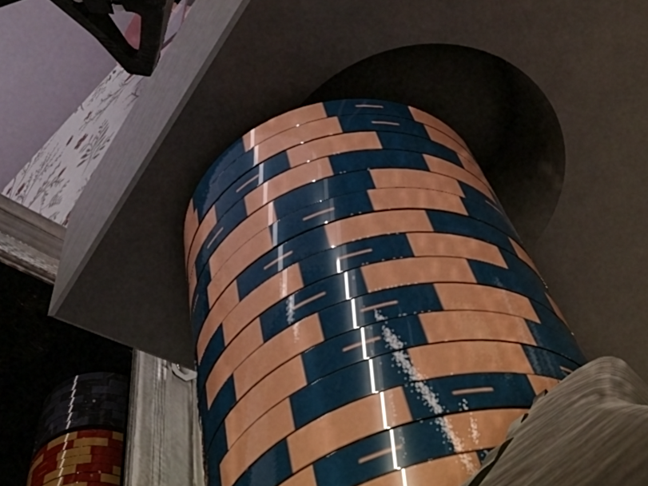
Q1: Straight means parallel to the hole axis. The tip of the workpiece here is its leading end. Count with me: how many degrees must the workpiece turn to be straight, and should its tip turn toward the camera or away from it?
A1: 8.4 degrees, away from the camera.
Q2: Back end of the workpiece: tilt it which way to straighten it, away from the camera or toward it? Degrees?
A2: Toward the camera, 8.4°
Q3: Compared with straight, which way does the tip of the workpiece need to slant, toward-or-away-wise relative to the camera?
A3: Away from the camera
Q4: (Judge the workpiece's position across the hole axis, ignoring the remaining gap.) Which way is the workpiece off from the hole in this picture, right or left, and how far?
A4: Left, 11.7 mm
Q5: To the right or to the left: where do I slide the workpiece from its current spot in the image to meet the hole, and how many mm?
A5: To the right, 11.7 mm
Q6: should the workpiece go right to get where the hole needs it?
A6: yes
